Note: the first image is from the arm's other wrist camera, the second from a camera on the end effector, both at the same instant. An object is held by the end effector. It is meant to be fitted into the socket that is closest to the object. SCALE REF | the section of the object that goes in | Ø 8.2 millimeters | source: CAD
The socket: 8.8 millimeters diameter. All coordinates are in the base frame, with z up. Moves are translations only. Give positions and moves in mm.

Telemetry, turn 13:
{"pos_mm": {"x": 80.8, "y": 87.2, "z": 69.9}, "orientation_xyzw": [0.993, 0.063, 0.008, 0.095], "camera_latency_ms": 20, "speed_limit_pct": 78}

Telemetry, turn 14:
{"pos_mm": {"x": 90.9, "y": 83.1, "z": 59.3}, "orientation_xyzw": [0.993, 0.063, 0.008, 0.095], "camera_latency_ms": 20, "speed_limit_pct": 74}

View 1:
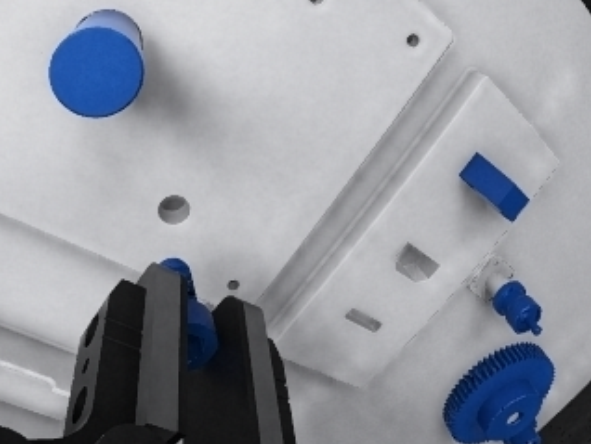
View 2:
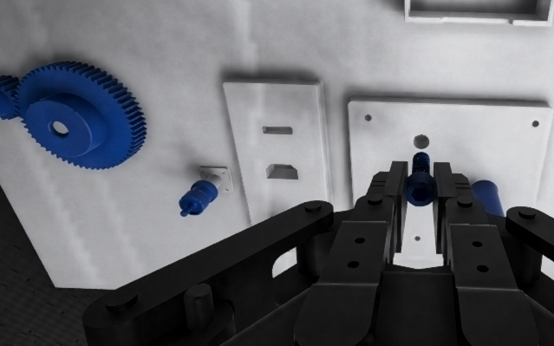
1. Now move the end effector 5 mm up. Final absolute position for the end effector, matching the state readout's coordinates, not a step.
{"x": 90.9, "y": 83.1, "z": 64.3}
